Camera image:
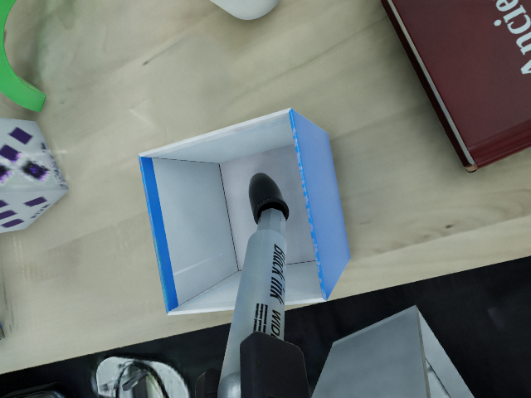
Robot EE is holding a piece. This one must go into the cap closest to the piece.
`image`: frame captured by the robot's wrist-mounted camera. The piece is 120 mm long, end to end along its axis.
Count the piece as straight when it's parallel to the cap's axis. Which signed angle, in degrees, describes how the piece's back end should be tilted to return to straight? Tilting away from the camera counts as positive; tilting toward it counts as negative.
+4°
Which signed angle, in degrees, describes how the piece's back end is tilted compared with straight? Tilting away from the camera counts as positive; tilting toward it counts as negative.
-4°
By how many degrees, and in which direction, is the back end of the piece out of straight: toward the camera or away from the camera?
4°, toward the camera
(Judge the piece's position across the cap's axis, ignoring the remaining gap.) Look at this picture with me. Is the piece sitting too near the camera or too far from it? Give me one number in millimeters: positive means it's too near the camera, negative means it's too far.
-2 mm
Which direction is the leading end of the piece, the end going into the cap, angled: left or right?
right
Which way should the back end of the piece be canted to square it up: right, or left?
It should be canted right.
